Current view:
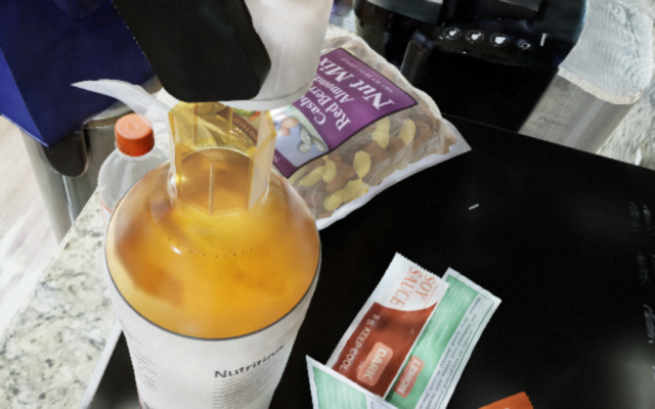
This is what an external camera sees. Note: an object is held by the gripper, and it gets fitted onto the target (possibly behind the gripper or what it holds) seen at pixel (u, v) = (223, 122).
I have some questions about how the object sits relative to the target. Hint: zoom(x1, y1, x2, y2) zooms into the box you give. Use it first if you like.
zoom(100, 0, 350, 250)
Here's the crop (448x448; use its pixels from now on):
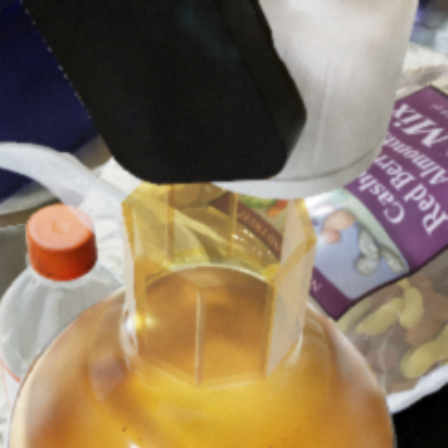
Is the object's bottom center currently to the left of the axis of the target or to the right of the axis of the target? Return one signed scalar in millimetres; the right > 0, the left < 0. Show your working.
Bottom at [269, 106], target at [220, 220]
Gap along the axis ≈ 13.7 mm
Pushed straight on, it lands at [261, 183]
Its miss has a component of 38.4 px to the right
Scale that way ≈ 7.62 px/mm
Offset = 38.4 / 7.62 = 5.0 mm
Answer: 5.0
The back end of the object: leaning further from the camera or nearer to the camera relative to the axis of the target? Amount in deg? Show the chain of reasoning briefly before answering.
If it were straight, the object would be seen about 49° from end-on
It's seen about 46° from end-on
Its back end leans 49 - 46 = 3° nearer to the camera, so its bottom points further from the camera
Answer: nearer, 3°
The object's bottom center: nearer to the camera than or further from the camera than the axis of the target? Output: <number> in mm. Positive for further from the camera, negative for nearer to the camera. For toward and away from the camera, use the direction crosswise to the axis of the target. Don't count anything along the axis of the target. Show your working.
Bottom at [269, 106], target at [220, 220]
Gap along the axis ≈ 13.7 mm
Pushed straight on, it lands at [261, 183]
Its miss has a component of 40.6 px further from the camera
Scale that way ≈ 5.46 px/mm
Offset = 40.6 / 5.46 = 7.4 mm
Answer: 7.4
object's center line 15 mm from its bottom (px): [281, 9]
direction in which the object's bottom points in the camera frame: [-0.20, 0.54, 0.82]
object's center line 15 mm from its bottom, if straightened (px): [279, 5]
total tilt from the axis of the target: 3°
